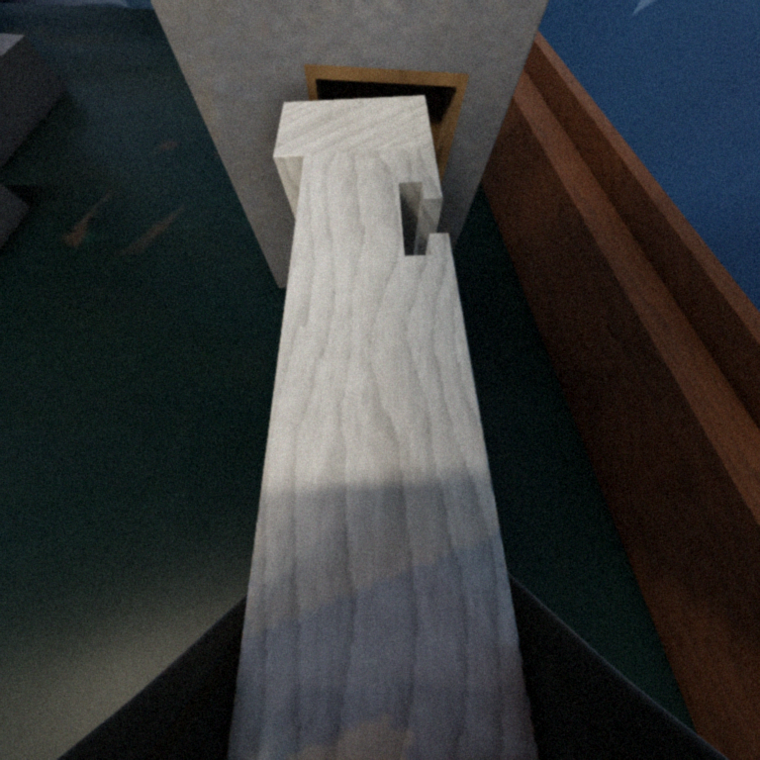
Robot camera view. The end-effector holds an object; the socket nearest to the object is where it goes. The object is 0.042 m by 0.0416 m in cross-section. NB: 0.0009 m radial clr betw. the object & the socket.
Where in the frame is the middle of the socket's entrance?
(382, 165)
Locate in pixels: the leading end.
(360, 177)
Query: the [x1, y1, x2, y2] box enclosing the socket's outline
[315, 78, 457, 220]
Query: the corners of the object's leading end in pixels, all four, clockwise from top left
(283, 101), (425, 94), (412, 227), (318, 231)
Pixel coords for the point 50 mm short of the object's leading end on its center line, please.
(361, 285)
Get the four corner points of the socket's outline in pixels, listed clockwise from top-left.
(315, 78), (457, 87), (426, 220), (332, 218)
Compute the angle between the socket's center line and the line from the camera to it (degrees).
28°
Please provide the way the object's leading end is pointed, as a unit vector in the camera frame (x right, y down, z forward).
[-0.03, -0.93, 0.36]
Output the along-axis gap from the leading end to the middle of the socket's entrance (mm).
8 mm
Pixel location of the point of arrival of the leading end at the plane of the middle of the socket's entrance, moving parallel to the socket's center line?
(360, 163)
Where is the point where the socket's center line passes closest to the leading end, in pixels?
(383, 179)
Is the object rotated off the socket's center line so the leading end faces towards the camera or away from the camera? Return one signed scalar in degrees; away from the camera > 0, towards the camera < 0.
-1
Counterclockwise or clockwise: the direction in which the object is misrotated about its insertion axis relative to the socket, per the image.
counterclockwise
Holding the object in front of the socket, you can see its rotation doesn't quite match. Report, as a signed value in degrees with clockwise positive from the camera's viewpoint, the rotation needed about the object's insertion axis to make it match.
+4 degrees
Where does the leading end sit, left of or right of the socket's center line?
left
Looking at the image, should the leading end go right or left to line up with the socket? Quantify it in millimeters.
right, 8 mm
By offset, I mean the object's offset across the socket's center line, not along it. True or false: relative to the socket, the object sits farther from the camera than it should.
False
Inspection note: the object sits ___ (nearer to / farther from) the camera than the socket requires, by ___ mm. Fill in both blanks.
Nearer to, 1 mm
